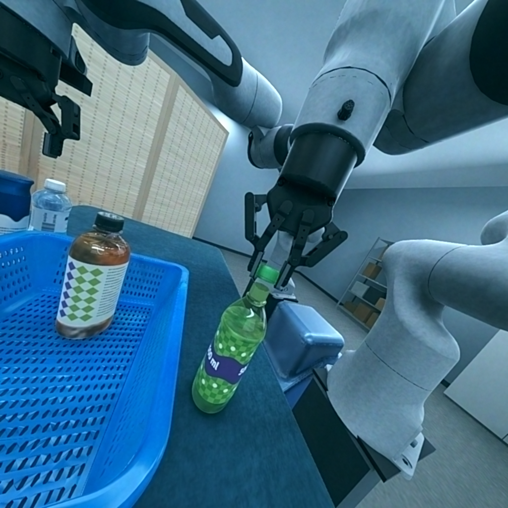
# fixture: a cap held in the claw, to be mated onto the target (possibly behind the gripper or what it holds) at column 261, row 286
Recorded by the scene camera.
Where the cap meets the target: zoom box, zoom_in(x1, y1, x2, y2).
zoom_in(210, 230, 310, 330)
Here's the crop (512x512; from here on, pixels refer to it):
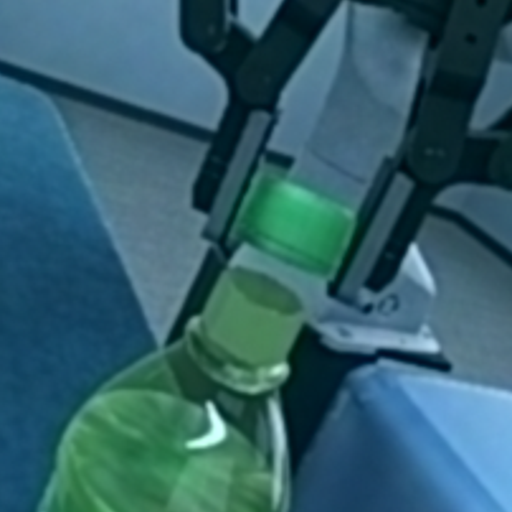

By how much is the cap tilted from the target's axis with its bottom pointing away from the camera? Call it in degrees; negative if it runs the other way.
-15

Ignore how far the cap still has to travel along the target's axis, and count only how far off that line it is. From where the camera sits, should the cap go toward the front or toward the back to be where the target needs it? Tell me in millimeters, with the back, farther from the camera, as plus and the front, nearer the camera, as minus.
-2.8 mm

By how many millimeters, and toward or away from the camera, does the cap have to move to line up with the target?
2.8 mm toward the camera.

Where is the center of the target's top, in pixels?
(265, 291)

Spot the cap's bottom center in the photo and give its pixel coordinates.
(280, 256)

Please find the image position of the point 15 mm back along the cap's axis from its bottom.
(303, 205)

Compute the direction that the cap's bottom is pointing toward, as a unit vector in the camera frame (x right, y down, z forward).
[-0.42, 0.91, -0.07]

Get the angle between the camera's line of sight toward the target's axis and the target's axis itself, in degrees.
69°

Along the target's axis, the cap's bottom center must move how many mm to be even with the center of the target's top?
9.5 mm

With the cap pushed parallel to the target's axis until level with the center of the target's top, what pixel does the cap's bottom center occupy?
(265, 287)
